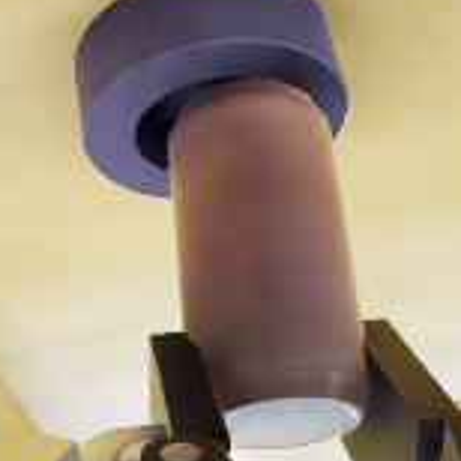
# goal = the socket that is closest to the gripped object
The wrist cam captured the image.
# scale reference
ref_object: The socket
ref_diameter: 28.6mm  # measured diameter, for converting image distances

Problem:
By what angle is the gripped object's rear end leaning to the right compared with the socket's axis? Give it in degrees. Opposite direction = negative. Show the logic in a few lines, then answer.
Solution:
Leading end at (246, 121)
50 mm back along its center line: (280, 399)
If it were straight, that would be at (301, 396)
The difference has a component of 21.8 px to the left
At about 6.74 px/mm, that's 21.8 / 6.74 = 3.2 mm
Its rear end leans asin(3.2 / 50) = 4° that way, so its leading end points to the right
Answer: -4
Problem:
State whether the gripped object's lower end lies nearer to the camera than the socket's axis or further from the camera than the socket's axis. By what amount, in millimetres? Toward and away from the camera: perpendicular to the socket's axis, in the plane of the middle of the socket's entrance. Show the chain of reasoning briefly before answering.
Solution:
Leading end at (246, 121), socket at (217, 128)
Gap along the axis ≈ 1.0 mm
Pushed straight in, it lands at (245, 116)
Its miss has a component of 6.3 px nearer to the camera
Scale that way ≈ 3.34 px/mm
Offset = 6.3 / 3.34 = 1.9 mm
Answer: 1.9 mm nearer
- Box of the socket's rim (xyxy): [135, 76, 298, 175]
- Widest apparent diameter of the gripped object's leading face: 145 px
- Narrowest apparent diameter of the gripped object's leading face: 83 px
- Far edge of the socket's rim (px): (227, 172)
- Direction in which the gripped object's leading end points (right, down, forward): [-0.02, -0.88, 0.48]
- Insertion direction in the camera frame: [-0.09, -0.87, 0.49]
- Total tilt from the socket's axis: 4 degrees
